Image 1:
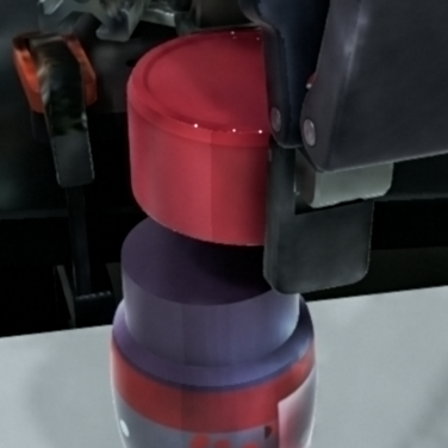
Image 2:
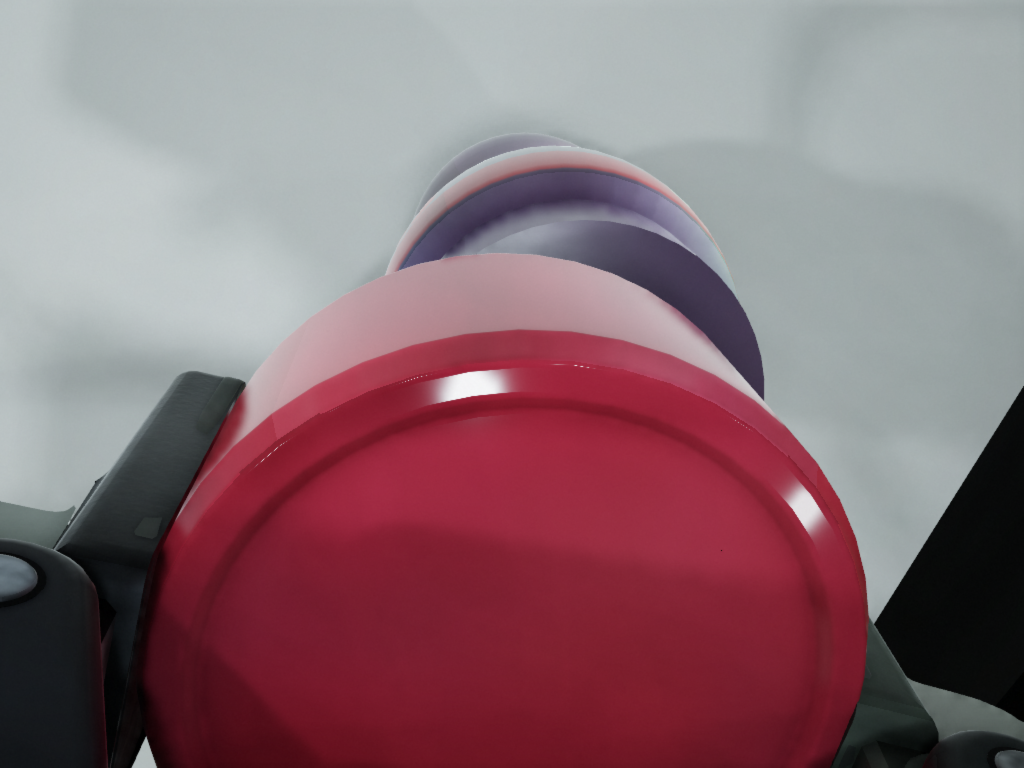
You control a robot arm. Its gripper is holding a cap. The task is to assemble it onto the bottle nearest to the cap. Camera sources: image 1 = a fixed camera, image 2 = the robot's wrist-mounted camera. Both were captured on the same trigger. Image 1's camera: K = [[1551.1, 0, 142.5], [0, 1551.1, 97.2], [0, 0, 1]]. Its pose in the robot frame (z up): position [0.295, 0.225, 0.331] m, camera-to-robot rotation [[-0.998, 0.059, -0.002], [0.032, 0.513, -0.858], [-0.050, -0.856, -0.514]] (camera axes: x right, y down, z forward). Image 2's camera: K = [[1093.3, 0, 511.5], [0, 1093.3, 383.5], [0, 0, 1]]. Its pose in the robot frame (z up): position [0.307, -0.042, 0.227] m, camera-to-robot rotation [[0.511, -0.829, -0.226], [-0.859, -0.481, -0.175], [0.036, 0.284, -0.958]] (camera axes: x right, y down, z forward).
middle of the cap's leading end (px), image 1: (246, 183)
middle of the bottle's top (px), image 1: (209, 250)
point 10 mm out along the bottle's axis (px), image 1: (207, 215)
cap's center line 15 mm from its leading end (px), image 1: (246, 125)
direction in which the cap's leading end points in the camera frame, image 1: [0.03, 0.88, 0.47]
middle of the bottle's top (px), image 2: (579, 405)
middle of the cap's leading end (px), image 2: (490, 521)
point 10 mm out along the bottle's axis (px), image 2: (588, 435)
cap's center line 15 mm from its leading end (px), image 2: (500, 605)
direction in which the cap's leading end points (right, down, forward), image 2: [-0.07, -0.33, 0.94]
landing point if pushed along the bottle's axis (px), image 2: (487, 438)
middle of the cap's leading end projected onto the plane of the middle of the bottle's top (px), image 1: (247, 266)

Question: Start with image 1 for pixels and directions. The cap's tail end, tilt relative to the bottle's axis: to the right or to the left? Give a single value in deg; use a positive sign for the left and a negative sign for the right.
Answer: -1

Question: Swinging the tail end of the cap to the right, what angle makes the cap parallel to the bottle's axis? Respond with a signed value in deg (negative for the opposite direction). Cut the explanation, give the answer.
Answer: -1

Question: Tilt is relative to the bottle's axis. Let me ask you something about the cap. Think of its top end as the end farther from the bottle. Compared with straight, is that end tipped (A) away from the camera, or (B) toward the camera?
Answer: A

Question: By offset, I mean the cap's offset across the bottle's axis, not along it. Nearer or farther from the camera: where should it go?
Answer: farther

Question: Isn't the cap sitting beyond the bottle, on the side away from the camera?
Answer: No
